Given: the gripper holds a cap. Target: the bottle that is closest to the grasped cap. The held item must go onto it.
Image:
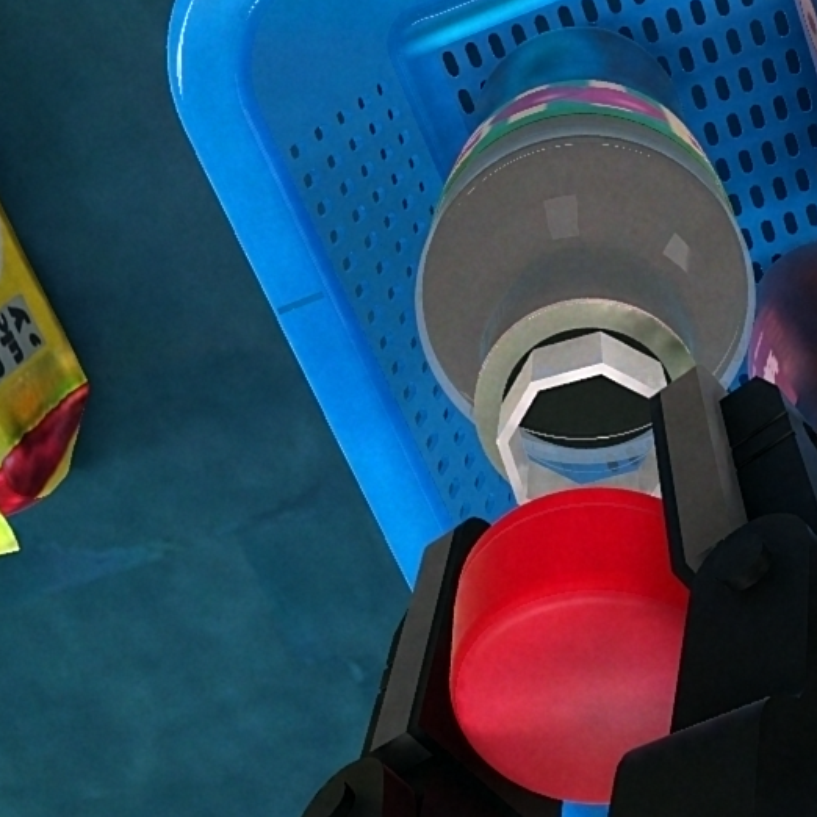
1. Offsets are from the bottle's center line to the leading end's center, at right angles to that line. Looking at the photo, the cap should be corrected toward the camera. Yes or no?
Yes
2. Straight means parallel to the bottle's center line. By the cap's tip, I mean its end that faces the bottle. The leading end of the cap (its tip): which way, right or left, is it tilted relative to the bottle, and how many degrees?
Right, 2.2°
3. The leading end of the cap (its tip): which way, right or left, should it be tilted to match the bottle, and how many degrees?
Left, 2.2°
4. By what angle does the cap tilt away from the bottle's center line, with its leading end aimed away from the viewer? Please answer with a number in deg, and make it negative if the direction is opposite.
-6.4
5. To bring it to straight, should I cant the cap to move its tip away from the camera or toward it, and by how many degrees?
Tip away from the camera, 6.4°
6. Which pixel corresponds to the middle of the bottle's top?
[590, 451]
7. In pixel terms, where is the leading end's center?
[599, 604]
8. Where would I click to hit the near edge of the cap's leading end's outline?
[594, 485]
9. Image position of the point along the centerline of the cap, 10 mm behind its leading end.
[598, 666]
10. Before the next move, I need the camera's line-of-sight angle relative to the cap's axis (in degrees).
38.5
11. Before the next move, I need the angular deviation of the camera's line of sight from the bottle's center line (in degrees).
25.1
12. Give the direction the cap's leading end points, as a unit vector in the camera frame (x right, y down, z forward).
[0.03, -0.51, 0.86]
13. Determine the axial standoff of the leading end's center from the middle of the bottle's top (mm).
35.8
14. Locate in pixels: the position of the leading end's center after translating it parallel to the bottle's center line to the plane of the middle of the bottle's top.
[593, 461]
